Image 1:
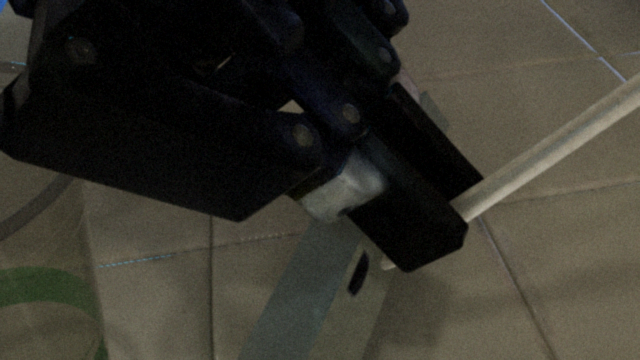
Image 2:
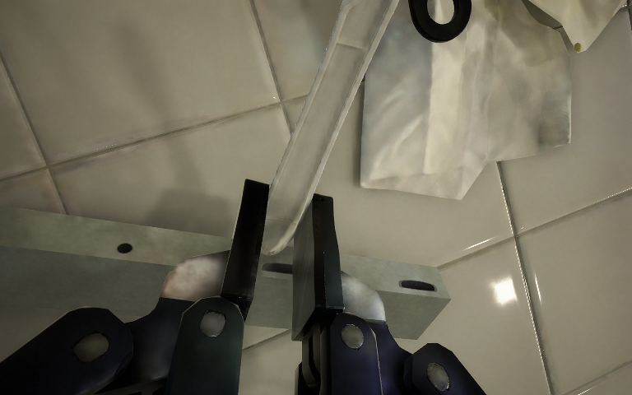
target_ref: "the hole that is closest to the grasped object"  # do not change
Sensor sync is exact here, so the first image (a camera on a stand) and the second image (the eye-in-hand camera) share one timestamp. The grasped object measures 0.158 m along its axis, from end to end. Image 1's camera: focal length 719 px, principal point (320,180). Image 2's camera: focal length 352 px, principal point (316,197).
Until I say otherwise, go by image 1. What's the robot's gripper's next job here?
Tilt the grasped object's tail end 12° toward the bottom of the picture and 8° to the far side, pivoting on its leading end. Shift the grasped object 0.9 mm toward the bottom of the picture and 8.0 mm to the near side. Then guide it straight in.
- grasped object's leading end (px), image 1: (381,264)
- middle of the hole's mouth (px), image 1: (359,274)
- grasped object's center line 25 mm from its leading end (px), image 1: (439,224)
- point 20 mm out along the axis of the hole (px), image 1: (416,256)
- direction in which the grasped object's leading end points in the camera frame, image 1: [-0.55, 0.50, 0.67]
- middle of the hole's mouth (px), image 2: (285,268)
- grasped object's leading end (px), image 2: (267,253)
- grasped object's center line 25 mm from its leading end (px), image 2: (283,215)
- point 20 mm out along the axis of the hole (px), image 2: (299,229)
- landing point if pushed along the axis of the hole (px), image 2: (266,258)
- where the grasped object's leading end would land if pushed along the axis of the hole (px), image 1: (374,266)
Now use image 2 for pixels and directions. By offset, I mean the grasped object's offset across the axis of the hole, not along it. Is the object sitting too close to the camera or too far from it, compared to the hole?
Too far
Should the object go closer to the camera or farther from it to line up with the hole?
Closer
